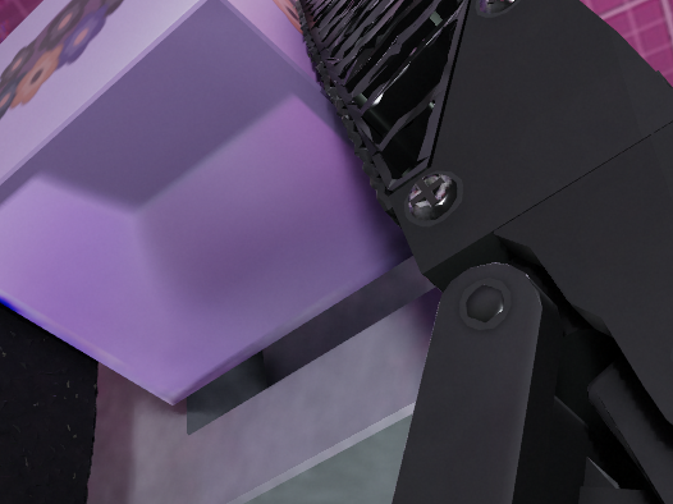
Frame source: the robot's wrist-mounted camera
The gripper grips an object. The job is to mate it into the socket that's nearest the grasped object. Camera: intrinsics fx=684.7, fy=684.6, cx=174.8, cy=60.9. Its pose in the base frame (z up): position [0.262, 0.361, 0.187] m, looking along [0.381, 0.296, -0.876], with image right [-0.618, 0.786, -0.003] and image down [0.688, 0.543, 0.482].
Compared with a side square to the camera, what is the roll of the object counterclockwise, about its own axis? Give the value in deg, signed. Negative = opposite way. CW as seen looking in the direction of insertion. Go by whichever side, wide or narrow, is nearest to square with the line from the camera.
-25

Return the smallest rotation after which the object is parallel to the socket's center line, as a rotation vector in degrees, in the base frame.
[4, 0, 0]

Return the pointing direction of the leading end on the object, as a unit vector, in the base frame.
[0.13, 0.99, -0.06]

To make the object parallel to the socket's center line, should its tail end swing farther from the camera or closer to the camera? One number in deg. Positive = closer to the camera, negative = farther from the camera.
-3

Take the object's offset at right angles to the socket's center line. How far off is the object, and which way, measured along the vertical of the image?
1 mm toward the bottom

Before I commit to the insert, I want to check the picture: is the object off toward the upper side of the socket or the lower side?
It's off toward the lower side in the picture.

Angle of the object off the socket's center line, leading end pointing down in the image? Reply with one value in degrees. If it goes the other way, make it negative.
-1

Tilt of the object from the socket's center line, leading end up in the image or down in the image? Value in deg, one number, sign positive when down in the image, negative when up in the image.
-1

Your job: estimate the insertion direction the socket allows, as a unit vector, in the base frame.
[0.12, 0.99, 0.00]

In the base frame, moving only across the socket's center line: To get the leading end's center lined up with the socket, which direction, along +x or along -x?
-x

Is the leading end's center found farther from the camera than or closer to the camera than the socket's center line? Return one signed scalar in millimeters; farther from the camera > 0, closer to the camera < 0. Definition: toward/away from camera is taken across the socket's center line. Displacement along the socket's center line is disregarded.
0

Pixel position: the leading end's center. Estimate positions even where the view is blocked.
[277, 202]

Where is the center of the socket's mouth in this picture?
[300, 218]

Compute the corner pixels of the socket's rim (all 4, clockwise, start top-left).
[184, 203], [390, 45], [507, 243], [187, 436]

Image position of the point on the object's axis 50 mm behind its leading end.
[108, 68]

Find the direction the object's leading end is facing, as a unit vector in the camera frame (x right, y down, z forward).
[0.70, 0.59, 0.40]

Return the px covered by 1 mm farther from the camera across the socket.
2.7

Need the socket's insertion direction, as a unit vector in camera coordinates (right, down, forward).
[0.71, 0.62, 0.34]

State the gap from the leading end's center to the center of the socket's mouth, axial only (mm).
7 mm

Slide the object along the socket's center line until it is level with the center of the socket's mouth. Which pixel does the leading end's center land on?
[298, 219]
